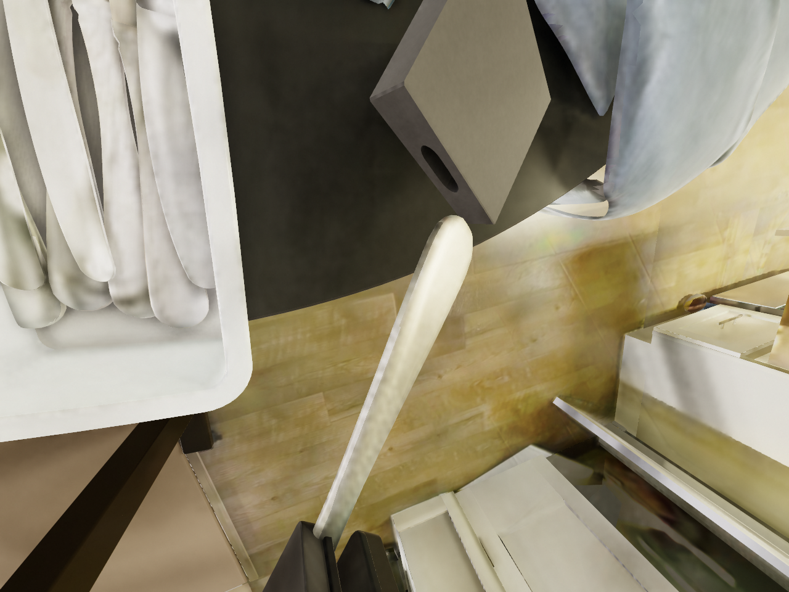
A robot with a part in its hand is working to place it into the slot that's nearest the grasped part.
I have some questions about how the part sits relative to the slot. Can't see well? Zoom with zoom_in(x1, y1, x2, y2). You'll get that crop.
zoom_in(320, 40, 690, 410)
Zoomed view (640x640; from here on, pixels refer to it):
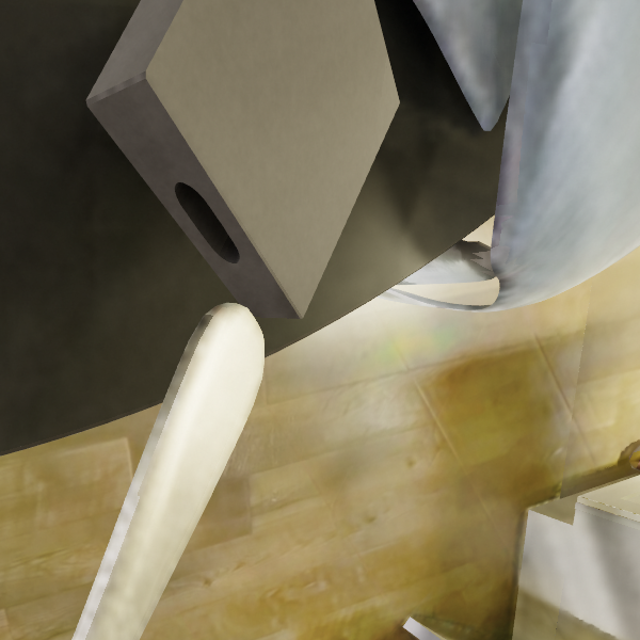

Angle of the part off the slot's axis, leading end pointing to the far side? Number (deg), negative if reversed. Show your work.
If it were straight, the part would be seen about 64° from end-on
It's seen about 58° from end-on
Its back end leans 64 - 58 = 6° to the near side, so its leading end points to the far side
=> 6

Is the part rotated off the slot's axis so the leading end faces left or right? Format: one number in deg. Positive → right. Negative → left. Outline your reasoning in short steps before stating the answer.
Leading end at (249, 315)
50 mm back along its center line: (130, 584)
If it were straight, that would be at (127, 579)
The difference has a component of 2.4 px right
At about 6.34 px/mm, that's 2.4 / 6.34 = 0.4 mm
Its back end leans asin(0.4 / 50) = 0° that way
=> 0

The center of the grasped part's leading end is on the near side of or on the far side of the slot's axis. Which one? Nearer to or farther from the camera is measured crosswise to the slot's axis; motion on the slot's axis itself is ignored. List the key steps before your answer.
Leading end at (249, 315), slot at (209, 226)
Gap along the axis ≈ 15.1 mm
Pushed straight in, it lands at (283, 243)
Its miss has a component of 15.5 px to the near side
Scale that way ≈ 3.33 px/mm
Offset = 15.5 / 3.33 = 4.7 mm
=> Near side

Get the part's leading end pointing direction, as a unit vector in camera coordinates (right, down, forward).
[0.42, -0.88, 0.22]

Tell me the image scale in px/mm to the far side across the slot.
3.2

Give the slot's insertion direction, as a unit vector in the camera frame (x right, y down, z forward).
[0.43, -0.89, 0.12]
